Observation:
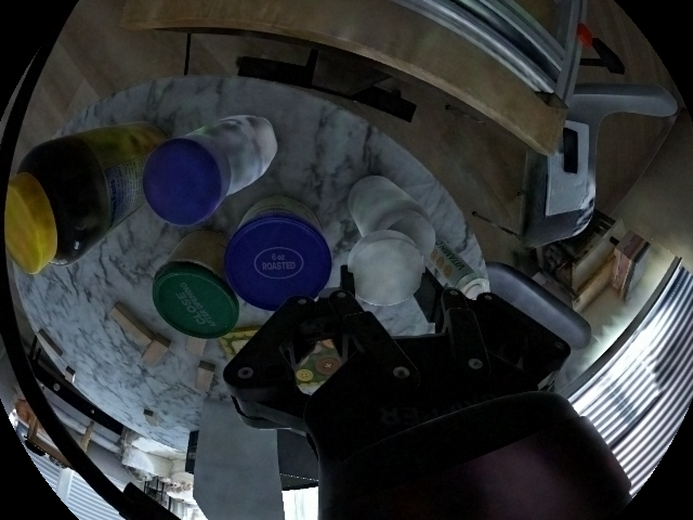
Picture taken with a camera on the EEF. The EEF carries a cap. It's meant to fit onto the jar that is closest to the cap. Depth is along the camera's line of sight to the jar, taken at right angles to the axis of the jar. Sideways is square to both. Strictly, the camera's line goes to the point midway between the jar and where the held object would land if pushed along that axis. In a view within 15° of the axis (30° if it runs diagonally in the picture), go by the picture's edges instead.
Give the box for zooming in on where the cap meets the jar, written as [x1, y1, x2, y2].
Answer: [280, 130, 470, 320]
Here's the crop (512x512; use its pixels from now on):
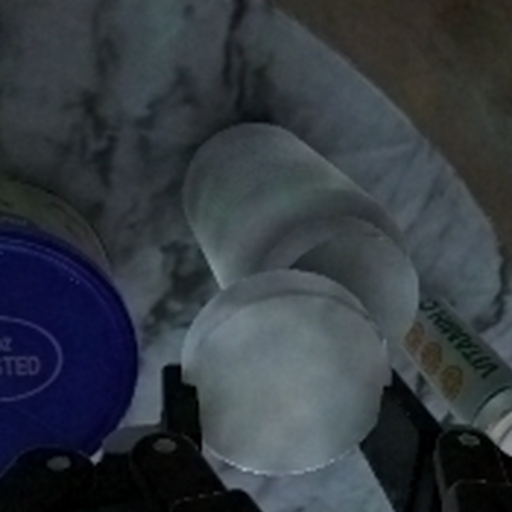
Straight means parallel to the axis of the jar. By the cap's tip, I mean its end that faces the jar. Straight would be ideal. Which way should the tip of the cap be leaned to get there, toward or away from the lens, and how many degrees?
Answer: Toward the lens, 9°
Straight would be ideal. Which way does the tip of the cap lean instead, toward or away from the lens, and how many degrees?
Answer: Away from the lens, 9°
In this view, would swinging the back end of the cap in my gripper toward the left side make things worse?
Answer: Yes
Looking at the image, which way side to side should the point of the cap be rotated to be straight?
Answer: Left
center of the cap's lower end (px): x=280, y=362
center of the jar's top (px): x=346, y=310
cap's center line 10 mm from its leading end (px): x=288, y=382
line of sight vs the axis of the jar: 36°
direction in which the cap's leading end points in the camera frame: [-0.03, -0.43, 0.90]
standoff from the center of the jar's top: 7.5 mm
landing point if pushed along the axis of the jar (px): x=272, y=346
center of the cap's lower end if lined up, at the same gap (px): x=357, y=325
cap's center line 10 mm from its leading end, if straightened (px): x=293, y=385
